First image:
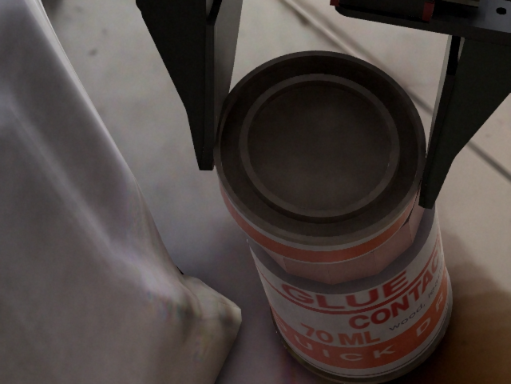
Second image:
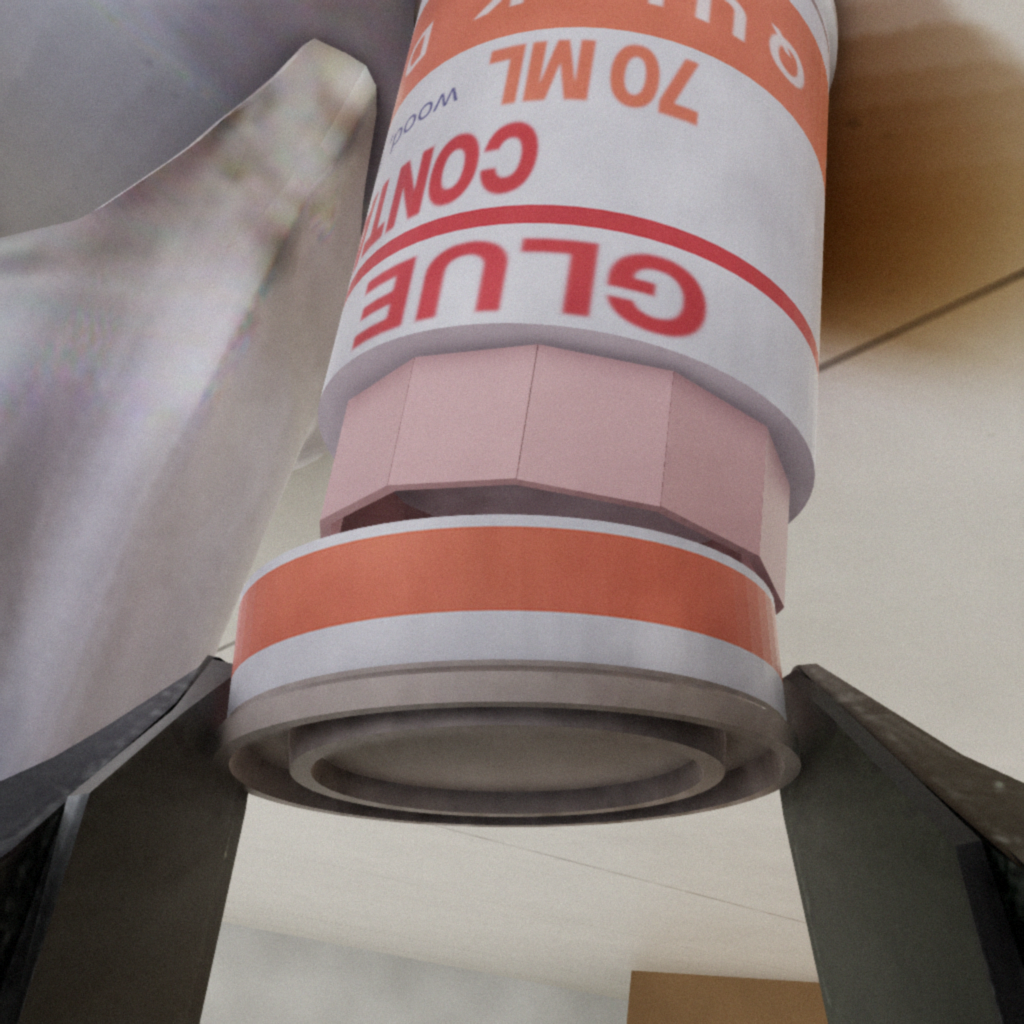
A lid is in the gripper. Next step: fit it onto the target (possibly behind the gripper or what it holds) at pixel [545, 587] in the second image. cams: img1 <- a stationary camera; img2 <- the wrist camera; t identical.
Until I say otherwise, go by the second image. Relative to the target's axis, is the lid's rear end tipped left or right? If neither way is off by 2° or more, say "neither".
Right
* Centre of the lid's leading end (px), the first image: (318, 171)
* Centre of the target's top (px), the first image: (331, 180)
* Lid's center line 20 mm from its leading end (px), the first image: (319, 144)
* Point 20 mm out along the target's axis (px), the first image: (324, 152)
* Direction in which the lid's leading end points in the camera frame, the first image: [0.00, 0.43, 0.90]
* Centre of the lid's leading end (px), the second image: (508, 623)
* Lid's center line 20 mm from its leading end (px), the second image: (508, 778)
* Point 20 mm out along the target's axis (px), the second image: (523, 735)
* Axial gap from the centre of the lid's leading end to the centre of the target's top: 6 mm
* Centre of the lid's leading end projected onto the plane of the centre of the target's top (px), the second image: (514, 582)
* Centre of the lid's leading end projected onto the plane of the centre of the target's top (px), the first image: (320, 179)

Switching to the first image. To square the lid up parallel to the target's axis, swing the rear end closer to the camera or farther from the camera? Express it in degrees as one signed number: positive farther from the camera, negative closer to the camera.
3

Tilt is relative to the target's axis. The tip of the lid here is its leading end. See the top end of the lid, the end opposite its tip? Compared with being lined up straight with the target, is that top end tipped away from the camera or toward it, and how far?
Toward the camera, 3 degrees.

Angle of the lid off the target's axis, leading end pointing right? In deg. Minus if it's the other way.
-8
